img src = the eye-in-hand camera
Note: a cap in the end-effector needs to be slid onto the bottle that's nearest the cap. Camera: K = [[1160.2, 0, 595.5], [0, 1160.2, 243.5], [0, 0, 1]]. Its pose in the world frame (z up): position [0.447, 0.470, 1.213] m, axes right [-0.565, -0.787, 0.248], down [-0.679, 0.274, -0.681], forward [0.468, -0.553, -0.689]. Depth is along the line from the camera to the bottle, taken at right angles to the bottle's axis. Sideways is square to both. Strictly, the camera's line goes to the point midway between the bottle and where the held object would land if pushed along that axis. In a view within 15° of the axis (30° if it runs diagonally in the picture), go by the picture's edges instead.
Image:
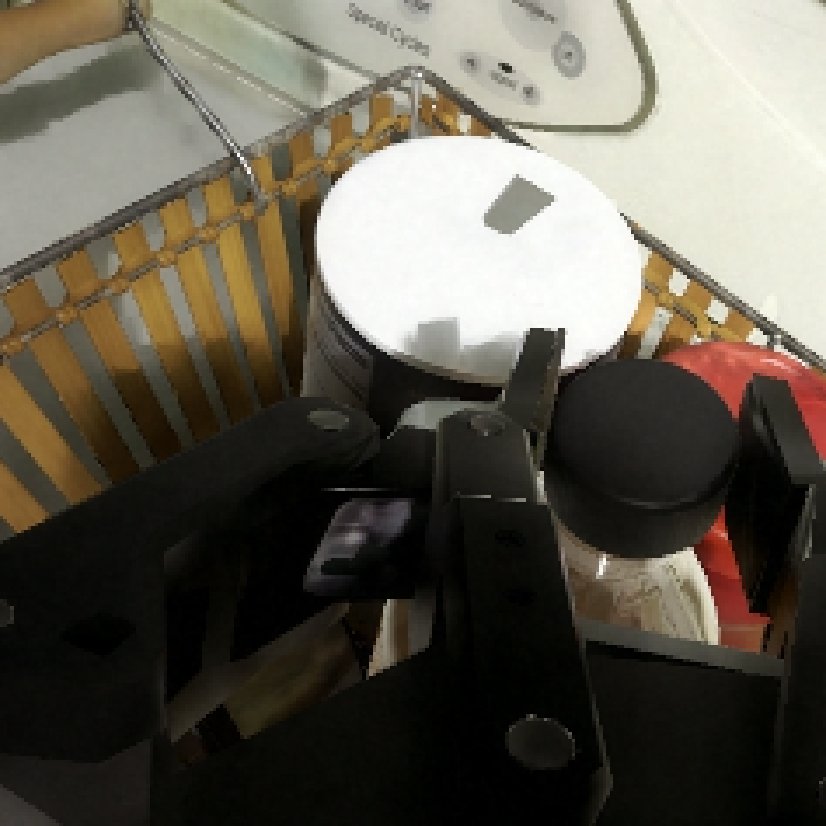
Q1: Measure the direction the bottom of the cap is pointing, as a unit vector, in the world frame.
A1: [-0.08, -0.07, -0.99]
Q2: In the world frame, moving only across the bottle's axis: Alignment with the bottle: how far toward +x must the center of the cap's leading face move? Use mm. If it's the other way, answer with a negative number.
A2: 4.7
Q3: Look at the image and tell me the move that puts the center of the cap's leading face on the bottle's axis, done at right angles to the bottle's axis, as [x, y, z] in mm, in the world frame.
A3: [4.7, -5.0, 0.0]
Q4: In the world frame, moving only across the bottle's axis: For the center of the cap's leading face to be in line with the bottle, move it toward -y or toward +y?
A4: -y
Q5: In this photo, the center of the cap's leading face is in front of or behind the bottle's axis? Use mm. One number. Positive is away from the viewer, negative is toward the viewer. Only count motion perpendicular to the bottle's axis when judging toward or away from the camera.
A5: -6.7
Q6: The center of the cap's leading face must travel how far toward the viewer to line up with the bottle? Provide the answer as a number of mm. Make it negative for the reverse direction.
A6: -6.7
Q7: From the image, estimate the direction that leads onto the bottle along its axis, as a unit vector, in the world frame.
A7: [0.00, 0.00, -1.00]
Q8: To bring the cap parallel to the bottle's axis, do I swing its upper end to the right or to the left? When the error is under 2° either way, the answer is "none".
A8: Right
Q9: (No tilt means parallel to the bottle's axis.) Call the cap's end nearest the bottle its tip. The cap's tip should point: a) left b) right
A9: a
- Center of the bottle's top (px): [617, 492]
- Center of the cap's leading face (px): [634, 477]
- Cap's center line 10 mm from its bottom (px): [645, 440]
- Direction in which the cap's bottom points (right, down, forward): [-0.15, 0.71, 0.69]
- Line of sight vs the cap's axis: 36°
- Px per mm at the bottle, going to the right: 5.8
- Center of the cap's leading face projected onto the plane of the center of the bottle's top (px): [610, 525]
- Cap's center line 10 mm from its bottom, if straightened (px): [651, 442]
